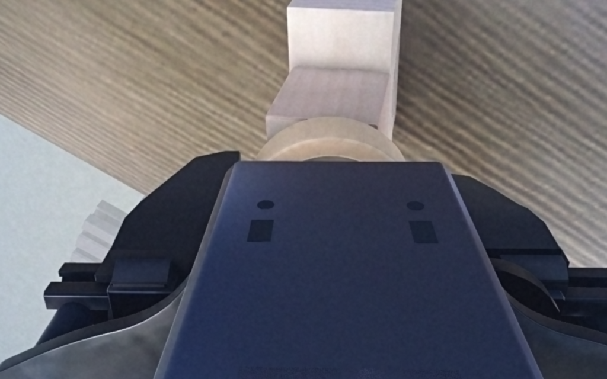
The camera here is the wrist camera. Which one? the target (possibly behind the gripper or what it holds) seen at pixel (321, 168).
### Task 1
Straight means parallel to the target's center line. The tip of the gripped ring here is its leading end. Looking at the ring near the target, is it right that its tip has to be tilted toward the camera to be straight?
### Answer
Yes
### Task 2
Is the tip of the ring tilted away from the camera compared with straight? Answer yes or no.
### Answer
yes
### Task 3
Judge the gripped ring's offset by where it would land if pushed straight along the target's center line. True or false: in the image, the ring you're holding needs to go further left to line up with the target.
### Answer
True
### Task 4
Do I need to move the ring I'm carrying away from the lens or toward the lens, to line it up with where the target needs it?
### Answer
I need to move it toward the lens.
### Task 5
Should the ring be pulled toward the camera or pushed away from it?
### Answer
pulled
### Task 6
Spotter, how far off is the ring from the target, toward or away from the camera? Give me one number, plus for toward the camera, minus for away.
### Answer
-1.8 mm
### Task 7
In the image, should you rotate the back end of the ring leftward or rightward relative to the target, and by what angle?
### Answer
Leftward, 8°
